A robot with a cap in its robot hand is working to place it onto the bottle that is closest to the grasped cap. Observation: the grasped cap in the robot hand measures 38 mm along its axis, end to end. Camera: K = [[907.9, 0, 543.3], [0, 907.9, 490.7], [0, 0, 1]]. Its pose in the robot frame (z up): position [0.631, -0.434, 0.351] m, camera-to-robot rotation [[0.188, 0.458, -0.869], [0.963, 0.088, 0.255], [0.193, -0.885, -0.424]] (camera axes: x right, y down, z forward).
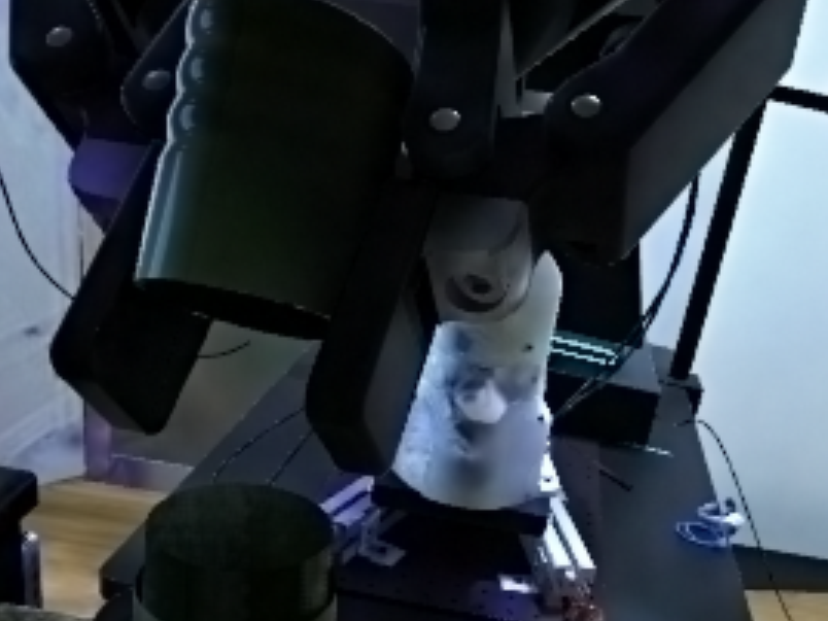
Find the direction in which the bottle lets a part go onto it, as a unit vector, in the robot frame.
[0.00, 0.00, -1.00]
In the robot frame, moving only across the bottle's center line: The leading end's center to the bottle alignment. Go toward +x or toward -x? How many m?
-x, 0.0002 m
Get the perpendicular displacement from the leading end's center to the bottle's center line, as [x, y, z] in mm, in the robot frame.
[-0.2, 0.3, 0.0]
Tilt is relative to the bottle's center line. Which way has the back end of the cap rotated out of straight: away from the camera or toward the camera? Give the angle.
Away from the camera, 26°
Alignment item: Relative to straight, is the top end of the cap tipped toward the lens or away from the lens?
The top end is tipped 26° away from the lens.
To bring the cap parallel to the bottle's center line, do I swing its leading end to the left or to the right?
right
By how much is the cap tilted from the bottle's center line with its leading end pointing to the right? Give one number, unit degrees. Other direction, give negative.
-7
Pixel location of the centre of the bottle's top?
(242, 523)
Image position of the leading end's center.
(253, 313)
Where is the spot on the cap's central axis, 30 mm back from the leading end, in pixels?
(295, 102)
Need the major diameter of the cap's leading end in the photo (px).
238 px
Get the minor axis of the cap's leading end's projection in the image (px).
35 px
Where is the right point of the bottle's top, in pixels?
(334, 527)
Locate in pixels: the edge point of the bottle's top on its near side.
(240, 572)
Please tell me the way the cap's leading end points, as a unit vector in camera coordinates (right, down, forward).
[-0.19, 0.98, -0.03]
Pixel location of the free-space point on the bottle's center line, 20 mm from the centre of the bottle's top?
(250, 402)
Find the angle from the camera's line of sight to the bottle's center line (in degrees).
60 degrees
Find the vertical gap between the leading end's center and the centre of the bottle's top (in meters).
0.0332 m
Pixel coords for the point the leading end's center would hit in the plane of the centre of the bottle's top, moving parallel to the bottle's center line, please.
(240, 524)
